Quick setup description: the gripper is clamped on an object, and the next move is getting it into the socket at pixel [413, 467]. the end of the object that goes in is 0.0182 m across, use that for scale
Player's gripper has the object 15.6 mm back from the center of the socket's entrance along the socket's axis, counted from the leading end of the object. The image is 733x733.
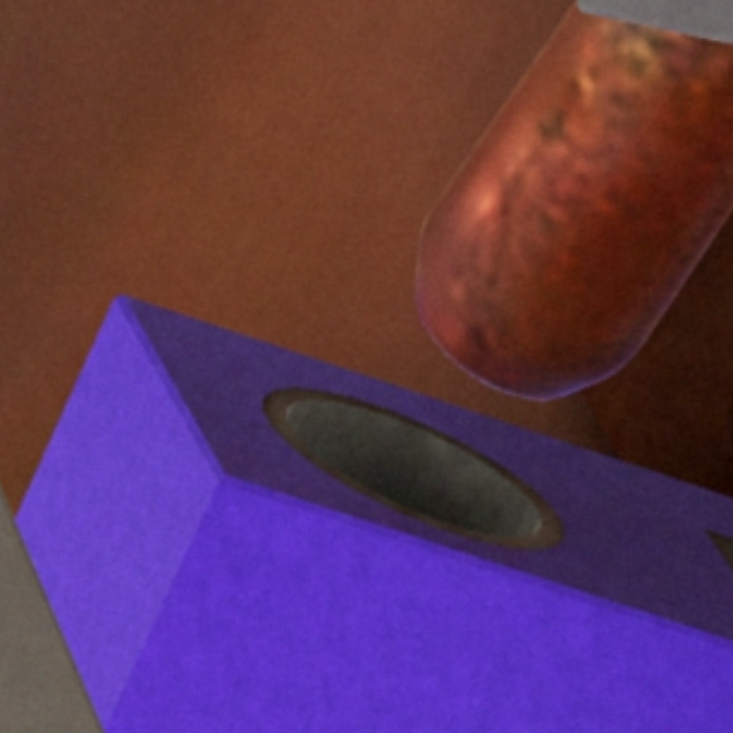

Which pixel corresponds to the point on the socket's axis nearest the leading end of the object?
[497, 287]
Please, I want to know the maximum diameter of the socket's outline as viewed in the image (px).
281
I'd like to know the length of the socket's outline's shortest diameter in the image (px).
77
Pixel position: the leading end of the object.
[484, 353]
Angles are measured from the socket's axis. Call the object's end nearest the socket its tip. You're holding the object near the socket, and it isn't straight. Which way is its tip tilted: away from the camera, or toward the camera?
away
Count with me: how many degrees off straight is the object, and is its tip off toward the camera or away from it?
7 degrees, away from the camera.
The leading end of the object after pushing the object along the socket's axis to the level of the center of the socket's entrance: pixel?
[397, 538]
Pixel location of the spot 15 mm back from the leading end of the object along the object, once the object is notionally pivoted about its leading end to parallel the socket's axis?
[569, 171]
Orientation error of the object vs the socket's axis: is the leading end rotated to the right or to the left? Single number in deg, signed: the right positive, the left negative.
-9
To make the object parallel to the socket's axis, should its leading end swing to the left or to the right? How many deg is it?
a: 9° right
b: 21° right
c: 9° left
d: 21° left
a
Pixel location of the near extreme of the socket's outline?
[396, 503]
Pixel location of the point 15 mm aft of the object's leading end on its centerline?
[594, 194]
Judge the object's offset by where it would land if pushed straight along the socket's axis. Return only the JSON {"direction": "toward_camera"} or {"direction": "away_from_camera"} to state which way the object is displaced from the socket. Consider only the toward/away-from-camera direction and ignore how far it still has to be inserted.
{"direction": "toward_camera"}
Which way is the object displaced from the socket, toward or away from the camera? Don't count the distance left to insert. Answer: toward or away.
toward
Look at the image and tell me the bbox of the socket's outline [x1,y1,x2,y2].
[286, 399, 541, 537]
